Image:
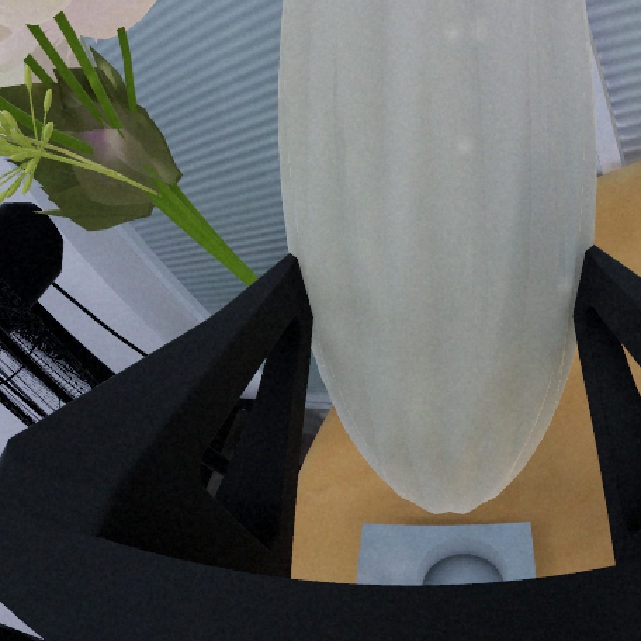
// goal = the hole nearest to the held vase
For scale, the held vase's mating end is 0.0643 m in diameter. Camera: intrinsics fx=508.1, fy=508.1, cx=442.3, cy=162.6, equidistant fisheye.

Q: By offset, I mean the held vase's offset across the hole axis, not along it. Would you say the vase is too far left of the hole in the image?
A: Yes

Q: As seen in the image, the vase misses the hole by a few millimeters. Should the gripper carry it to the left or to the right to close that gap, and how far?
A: To the right, 4.4 mm

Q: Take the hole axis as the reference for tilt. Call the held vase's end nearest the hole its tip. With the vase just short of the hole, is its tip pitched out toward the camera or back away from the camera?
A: Back away from the camera

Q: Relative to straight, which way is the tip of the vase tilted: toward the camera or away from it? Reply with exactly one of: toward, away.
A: away
